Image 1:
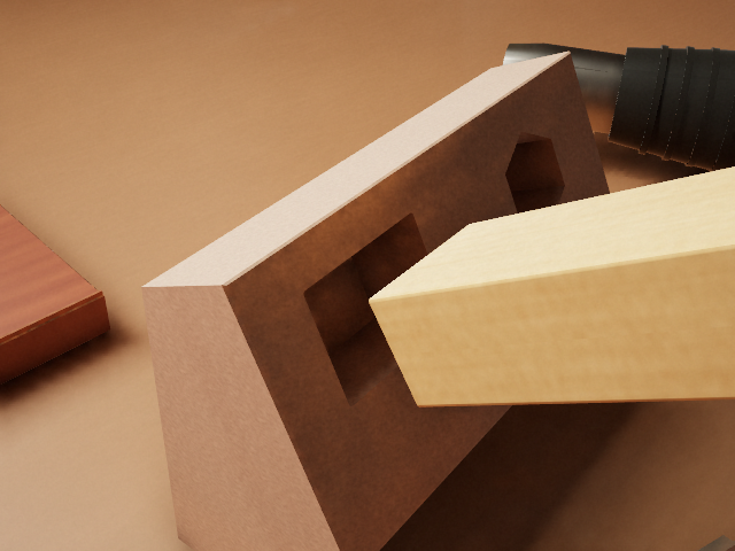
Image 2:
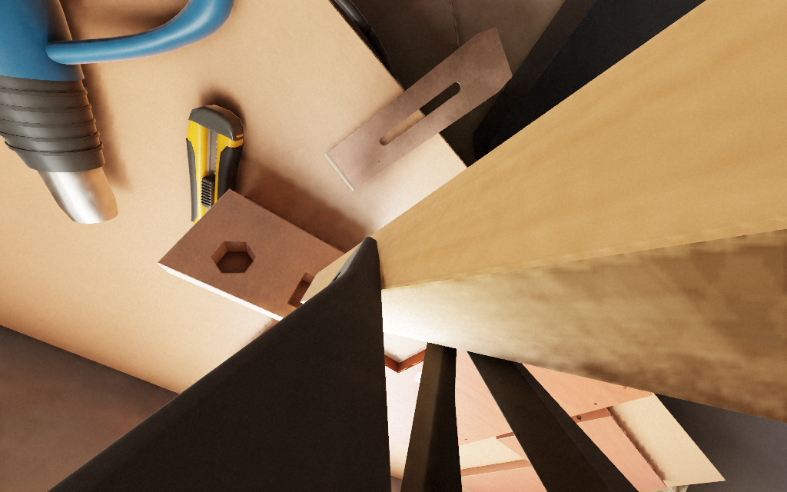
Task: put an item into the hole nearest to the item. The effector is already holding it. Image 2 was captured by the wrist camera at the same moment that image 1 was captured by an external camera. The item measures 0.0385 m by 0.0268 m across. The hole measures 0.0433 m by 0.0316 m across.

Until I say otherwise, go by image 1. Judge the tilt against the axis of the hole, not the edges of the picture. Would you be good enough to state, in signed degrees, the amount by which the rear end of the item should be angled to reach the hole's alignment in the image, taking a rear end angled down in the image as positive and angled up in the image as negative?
+6°
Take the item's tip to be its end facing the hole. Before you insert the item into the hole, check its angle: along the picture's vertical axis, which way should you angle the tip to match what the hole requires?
Up
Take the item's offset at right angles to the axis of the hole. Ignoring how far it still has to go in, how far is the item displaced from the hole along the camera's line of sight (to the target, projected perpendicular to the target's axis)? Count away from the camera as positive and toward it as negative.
-5.4 mm
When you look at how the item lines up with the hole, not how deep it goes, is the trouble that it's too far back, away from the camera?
No
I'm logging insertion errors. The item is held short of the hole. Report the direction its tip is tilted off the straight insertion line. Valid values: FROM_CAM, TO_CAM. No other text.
FROM_CAM
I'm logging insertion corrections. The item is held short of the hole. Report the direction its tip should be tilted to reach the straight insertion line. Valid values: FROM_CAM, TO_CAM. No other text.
TO_CAM
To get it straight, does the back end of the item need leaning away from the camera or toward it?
Away from the camera
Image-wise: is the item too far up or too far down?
Too far down
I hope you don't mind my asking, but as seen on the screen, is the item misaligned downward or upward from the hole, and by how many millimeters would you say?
Downward, 1.3 mm
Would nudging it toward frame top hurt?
No
